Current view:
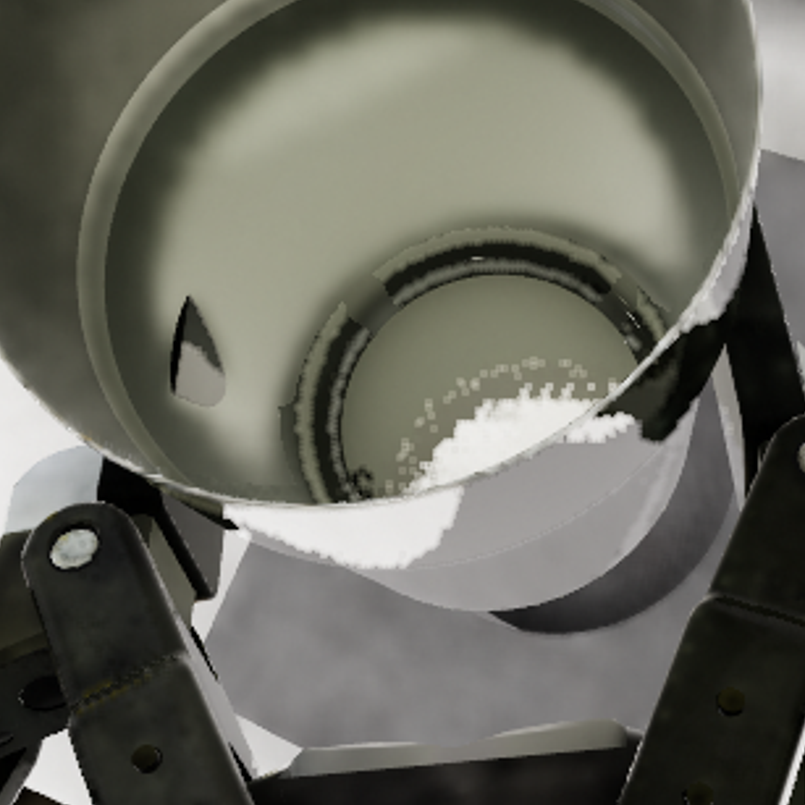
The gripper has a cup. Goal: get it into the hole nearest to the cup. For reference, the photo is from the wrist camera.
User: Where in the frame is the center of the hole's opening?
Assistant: (556, 451)
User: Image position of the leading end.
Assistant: (493, 420)
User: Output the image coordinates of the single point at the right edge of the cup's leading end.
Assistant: (675, 415)
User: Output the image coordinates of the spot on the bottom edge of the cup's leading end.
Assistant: (493, 600)
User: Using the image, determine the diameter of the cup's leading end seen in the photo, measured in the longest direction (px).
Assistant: 361
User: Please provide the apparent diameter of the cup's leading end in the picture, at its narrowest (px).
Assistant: 343
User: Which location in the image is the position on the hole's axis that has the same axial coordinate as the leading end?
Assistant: (509, 413)
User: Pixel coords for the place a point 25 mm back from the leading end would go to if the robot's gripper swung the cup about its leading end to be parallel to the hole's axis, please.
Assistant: (441, 380)
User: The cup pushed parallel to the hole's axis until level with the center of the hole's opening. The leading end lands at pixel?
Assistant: (542, 457)
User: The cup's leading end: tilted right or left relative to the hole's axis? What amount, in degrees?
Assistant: 8° left
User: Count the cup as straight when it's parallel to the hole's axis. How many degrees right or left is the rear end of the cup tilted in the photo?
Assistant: 8° right.
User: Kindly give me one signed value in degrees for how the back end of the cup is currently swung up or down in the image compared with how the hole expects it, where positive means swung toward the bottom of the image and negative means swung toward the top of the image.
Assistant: -3°
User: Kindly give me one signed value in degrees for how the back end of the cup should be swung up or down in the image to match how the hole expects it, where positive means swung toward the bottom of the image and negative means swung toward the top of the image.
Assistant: +3°
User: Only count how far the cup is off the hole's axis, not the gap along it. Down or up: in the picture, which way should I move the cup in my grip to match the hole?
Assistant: up
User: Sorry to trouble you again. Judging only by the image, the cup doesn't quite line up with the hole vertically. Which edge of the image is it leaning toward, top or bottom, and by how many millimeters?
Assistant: Bottom, 1 mm
